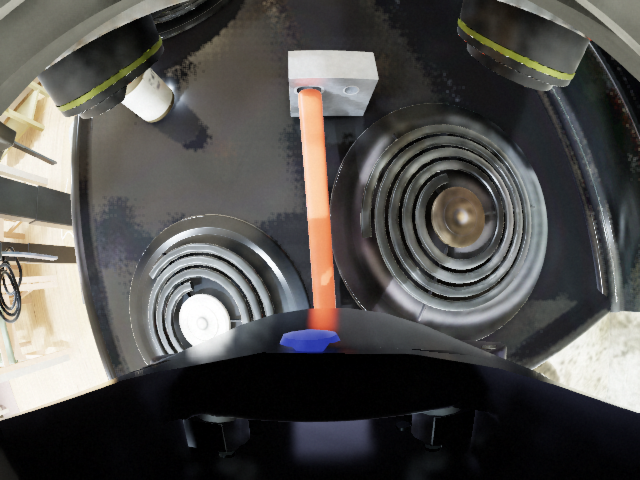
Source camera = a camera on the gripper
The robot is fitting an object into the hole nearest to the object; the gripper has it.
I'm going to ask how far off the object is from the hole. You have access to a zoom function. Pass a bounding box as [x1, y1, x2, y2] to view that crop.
[260, 40, 360, 140]
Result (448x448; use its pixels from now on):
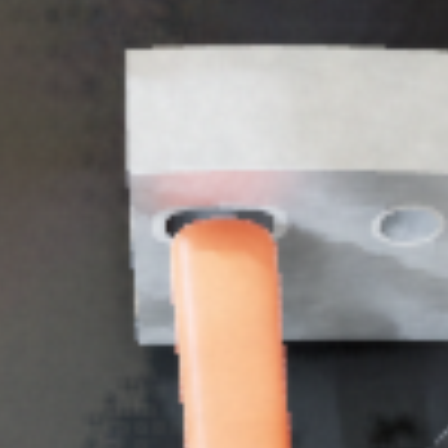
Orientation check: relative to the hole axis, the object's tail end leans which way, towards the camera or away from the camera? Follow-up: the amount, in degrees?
1 degree towards
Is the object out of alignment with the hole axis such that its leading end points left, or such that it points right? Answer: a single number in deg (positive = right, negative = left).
-1
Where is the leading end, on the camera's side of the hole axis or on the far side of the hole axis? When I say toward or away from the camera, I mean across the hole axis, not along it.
camera's side
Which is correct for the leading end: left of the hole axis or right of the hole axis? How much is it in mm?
0.1 mm right
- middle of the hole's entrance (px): [220, 225]
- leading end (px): [221, 225]
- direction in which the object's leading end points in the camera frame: [-0.07, -0.99, 0.09]
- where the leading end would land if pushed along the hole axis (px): [220, 218]
